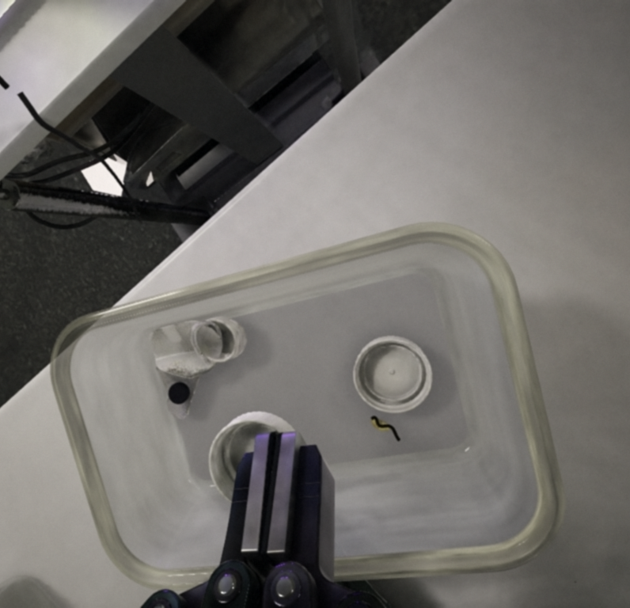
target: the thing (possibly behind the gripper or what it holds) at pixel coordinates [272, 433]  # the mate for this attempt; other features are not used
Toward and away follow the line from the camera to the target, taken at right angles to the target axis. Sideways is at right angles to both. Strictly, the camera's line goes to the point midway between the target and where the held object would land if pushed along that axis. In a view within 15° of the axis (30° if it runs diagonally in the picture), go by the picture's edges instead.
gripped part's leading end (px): (261, 454)
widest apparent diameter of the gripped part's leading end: 91 px
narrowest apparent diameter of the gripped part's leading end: 82 px
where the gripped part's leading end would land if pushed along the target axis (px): (263, 451)
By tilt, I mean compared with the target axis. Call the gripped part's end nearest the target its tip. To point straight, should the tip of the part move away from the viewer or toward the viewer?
toward
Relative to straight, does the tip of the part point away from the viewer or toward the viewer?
away
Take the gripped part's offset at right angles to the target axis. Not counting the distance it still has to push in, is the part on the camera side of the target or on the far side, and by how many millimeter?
On the far side, 7.9 mm.
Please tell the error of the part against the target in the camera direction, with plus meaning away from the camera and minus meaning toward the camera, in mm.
+7.9 mm
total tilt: 4°
